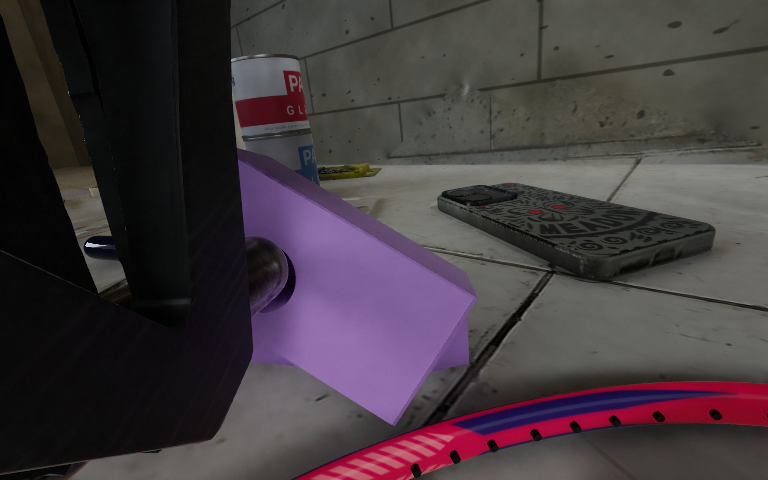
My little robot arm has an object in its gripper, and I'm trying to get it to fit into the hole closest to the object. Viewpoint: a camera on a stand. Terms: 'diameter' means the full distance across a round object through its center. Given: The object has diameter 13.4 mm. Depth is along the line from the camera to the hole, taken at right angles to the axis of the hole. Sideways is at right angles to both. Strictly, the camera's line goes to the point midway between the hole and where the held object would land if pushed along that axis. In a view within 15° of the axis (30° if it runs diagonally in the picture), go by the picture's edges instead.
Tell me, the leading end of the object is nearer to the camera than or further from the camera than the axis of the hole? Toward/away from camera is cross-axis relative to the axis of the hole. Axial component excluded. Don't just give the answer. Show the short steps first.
Leading end at [262, 264], hole at [260, 277]
Gap along the axis ≈ 9.3 mm
Pushed straight in, it lands at [281, 256]
Its miss has a component of 27.6 px nearer to the camera
Scale that way ≈ 4.05 px/mm
Offset = 27.6 / 4.05 = 6.8 mm
Final answer: nearer
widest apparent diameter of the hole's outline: 74 px
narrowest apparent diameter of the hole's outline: 68 px
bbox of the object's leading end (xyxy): [234, 234, 291, 292]
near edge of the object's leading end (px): [288, 253]
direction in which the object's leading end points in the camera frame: [0.14, -0.23, 0.96]
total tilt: 7°
